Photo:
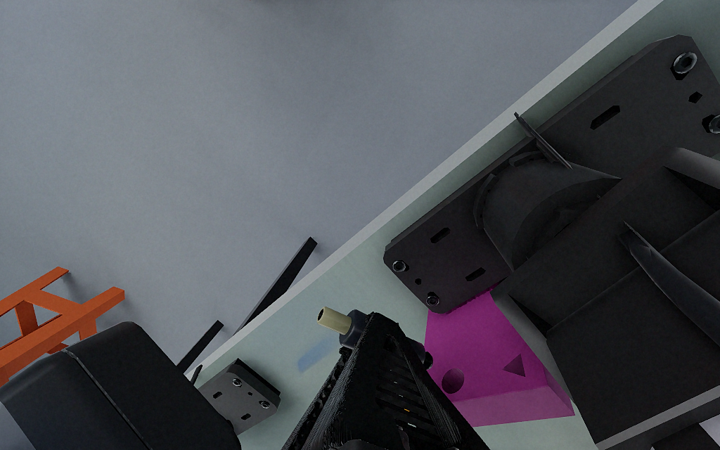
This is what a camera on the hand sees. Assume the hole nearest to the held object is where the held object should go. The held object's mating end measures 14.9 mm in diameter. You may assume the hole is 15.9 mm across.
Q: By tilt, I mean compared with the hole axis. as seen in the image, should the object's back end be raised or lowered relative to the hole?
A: it should be raised.
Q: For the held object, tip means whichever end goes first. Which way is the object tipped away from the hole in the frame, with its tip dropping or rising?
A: rising
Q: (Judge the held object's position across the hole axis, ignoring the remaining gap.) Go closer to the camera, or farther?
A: Farther.
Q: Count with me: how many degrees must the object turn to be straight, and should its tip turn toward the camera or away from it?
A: 2 degrees, toward the camera.
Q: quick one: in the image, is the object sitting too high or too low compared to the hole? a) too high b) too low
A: b
